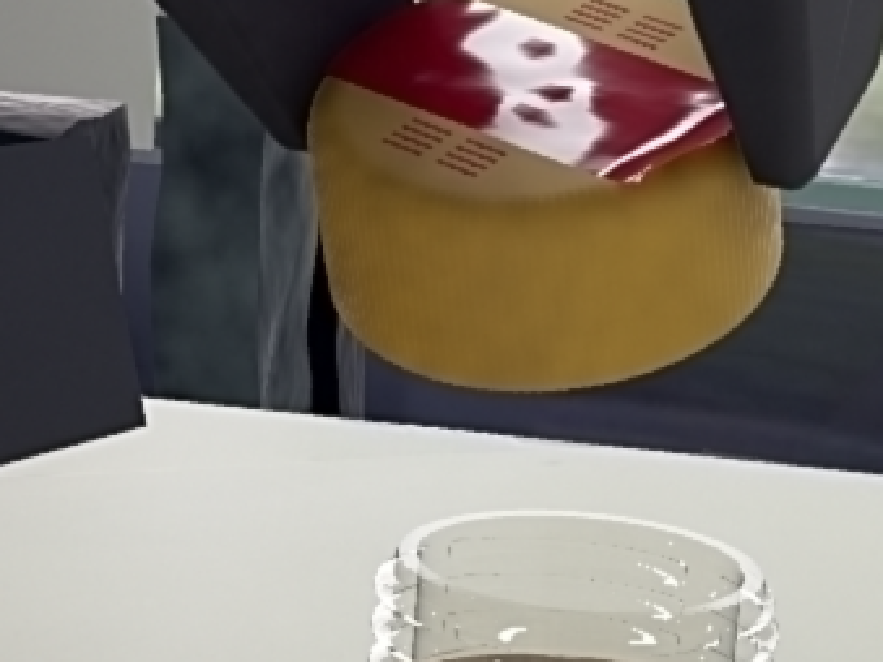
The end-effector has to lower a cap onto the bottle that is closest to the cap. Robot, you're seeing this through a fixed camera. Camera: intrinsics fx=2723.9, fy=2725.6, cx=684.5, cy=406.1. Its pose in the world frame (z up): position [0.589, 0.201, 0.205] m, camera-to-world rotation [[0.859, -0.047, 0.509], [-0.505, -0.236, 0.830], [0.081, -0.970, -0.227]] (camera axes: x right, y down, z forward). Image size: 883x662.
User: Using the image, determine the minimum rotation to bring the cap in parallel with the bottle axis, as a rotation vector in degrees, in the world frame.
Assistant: [-17, 19, 0]
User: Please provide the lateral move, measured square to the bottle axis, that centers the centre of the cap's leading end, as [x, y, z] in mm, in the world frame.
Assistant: [2.3, -2.4, 0.0]
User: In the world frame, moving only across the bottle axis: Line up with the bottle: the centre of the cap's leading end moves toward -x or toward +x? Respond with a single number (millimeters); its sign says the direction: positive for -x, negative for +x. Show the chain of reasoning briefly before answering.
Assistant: Move to the right ≈ 3.2 mm, along [0.87, -0.49, 0.00]
Move further from the camera ≈ -0.9 mm, along [0.49, 0.87, 0.00]
x: 3.2 × 0.87 + -0.9 × 0.49 = 2.3 mm
Answer: -2.3
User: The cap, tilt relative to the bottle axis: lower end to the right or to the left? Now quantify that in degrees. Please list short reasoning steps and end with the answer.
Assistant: Lower end at (555,253)
10 mm back along its center line: (541,122)
If it were straight, that would be at (566,101)
The difference has a component of 23.1 px to the left
At about 15.68 px/mm, that's 23.1 / 15.68 = 1.5 mm
Its upper end leans asin(1.5 / 10) = 9° that way, so its lower end points to the right
Answer: 9° right
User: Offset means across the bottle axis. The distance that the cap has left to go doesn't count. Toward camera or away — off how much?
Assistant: 0.9 mm away from the camera.
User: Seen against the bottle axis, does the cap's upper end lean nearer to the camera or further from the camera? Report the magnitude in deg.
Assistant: 25° nearer
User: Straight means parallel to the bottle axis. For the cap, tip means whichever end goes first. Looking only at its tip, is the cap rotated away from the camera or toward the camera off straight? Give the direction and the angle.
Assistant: Away from the camera, 25°
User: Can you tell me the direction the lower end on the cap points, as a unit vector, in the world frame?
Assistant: [0.33, 0.29, -0.90]
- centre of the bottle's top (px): (581,559)
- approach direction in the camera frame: [-0.08, 0.97, 0.23]
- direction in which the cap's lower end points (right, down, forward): [0.06, 0.79, 0.61]
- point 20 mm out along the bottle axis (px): (603,264)
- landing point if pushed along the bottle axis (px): (534,551)
